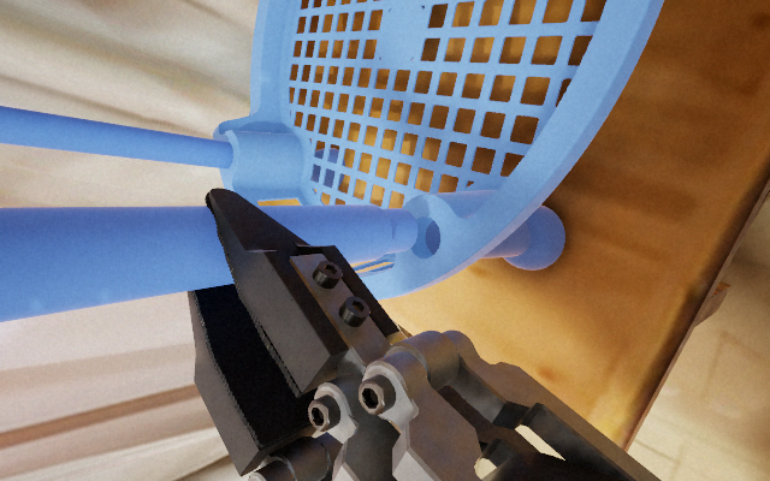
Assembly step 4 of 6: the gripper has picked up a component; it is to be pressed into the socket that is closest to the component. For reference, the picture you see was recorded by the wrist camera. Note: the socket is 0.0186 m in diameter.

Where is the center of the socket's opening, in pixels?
(423, 237)

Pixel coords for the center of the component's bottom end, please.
(401, 229)

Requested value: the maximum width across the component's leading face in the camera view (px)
43 px

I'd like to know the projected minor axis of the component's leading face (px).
35 px

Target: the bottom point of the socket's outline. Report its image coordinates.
(423, 258)

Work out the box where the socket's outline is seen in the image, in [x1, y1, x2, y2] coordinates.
[408, 216, 440, 258]

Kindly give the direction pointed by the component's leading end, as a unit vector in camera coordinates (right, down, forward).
[0.62, -0.07, 0.78]

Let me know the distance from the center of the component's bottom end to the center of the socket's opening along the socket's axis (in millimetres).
16 mm

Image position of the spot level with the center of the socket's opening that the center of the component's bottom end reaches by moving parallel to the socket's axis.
(426, 230)

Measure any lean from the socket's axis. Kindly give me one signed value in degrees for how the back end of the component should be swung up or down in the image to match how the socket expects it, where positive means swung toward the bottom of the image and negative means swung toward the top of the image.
-4°

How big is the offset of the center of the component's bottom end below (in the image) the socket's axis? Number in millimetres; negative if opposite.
-3

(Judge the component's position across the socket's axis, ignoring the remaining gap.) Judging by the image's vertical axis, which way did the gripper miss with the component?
Up

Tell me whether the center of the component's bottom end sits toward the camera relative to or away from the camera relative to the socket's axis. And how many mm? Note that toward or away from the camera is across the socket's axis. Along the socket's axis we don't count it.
Toward, 2 mm

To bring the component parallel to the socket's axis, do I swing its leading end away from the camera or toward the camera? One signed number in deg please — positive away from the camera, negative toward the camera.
-7

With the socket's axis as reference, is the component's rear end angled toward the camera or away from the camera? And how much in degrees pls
Toward, 7°
